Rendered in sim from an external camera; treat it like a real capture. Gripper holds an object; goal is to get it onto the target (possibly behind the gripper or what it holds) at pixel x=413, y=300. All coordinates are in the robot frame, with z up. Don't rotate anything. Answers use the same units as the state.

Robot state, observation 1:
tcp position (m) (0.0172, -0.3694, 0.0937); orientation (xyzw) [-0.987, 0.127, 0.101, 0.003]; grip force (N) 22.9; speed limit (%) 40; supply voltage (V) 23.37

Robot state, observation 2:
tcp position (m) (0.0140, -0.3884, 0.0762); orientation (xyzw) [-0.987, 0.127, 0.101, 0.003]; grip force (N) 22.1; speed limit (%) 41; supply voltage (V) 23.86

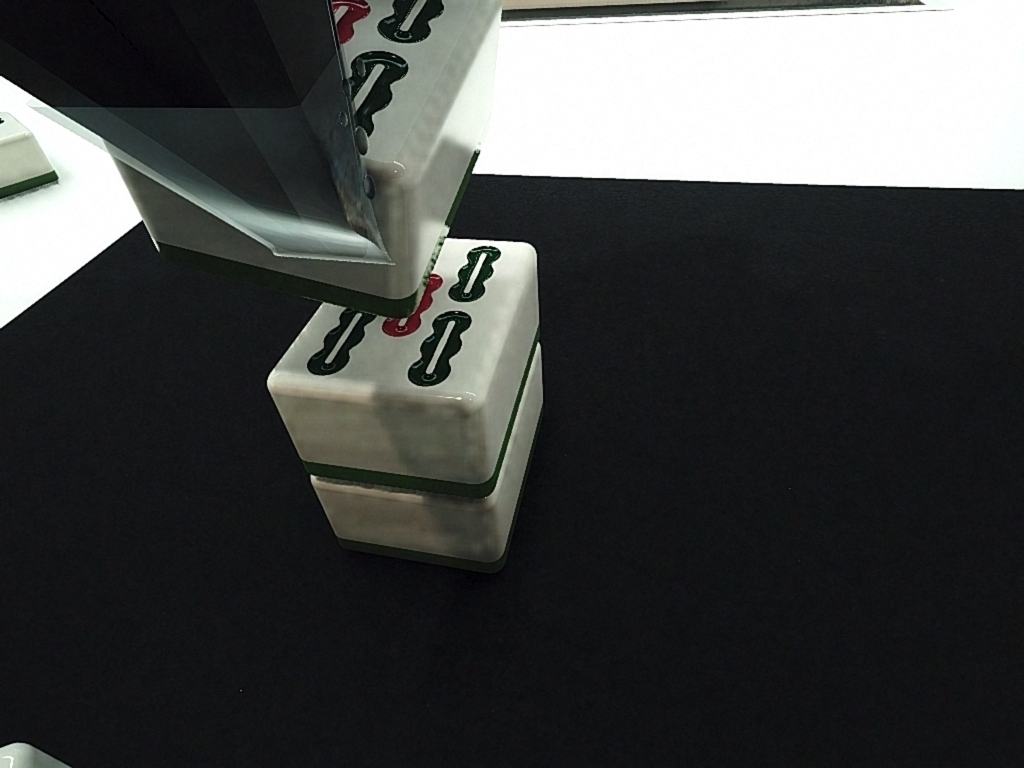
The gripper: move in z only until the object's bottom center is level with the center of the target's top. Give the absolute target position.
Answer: (0.0140, -0.3884, 0.0565)
